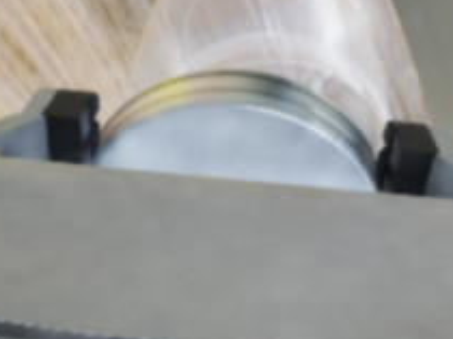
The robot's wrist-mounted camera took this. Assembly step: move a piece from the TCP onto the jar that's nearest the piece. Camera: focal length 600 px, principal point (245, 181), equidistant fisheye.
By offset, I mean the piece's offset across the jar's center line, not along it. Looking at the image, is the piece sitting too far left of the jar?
Yes
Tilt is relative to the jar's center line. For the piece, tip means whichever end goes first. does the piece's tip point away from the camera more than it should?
no
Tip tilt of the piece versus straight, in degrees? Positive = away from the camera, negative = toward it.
-5°
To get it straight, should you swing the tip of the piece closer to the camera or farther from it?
farther
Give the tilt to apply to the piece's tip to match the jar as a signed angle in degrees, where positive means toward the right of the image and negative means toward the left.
-4°
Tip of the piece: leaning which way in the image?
Right
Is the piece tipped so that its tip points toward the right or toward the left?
Its tip points toward the right.
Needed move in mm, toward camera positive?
-1.5 mm
